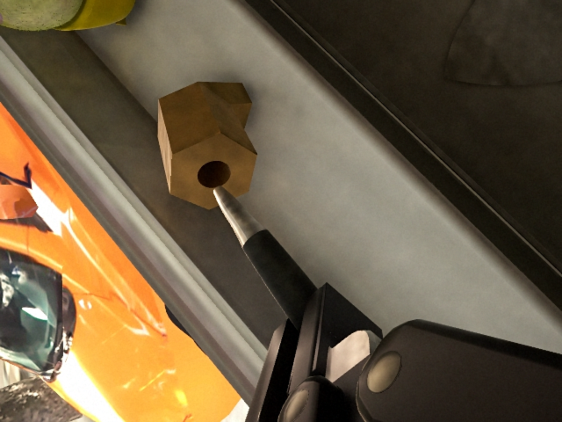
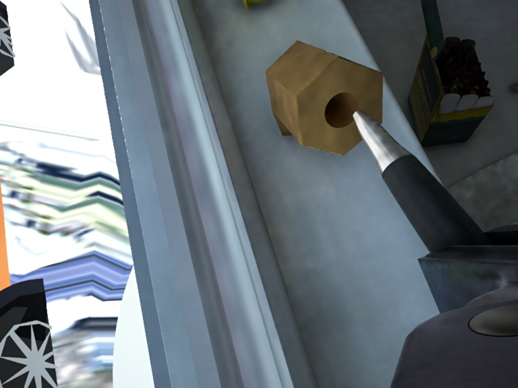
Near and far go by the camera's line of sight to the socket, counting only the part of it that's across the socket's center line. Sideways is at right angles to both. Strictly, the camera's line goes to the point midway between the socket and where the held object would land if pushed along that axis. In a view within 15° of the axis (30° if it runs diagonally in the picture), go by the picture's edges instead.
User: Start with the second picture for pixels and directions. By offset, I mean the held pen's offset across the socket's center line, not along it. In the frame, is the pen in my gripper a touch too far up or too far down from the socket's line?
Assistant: up
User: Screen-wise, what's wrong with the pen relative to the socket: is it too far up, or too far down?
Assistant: It's too far up on the screen.
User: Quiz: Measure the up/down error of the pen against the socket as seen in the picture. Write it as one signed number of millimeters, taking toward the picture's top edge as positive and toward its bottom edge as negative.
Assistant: +1.9 mm
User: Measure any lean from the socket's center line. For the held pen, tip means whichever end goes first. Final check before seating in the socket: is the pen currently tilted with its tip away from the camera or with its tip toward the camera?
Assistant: It is tilted with its tip 16.6° toward the camera.
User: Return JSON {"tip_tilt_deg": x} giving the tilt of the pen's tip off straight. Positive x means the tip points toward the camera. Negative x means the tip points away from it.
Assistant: {"tip_tilt_deg": 16.6}
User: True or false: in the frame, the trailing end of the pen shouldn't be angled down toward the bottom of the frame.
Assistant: True
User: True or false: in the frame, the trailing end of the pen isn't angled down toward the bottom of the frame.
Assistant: False
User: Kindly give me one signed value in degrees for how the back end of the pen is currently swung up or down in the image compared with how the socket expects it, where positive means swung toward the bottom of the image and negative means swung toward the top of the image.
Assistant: +14.0°
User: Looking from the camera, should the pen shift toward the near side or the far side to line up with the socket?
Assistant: Far side
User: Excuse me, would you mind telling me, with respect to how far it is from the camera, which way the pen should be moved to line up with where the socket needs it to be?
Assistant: Farther from the camera
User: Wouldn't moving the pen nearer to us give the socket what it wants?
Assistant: No
